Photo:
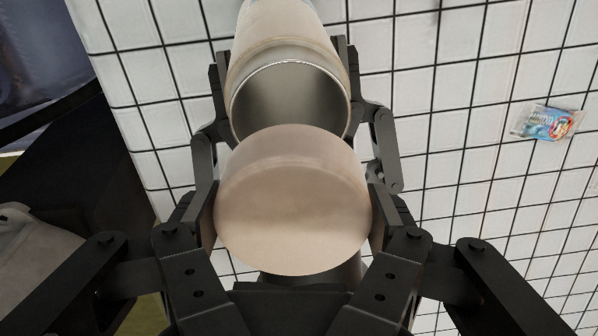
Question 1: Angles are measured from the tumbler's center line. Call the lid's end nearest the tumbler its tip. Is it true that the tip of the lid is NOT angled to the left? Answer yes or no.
yes
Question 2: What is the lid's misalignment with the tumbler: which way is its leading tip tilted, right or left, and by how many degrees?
Right, 5 degrees
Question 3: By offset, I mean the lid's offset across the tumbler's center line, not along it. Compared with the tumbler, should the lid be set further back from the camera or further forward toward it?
Further forward
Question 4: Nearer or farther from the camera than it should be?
farther
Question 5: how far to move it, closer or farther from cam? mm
closer, 23.6 mm
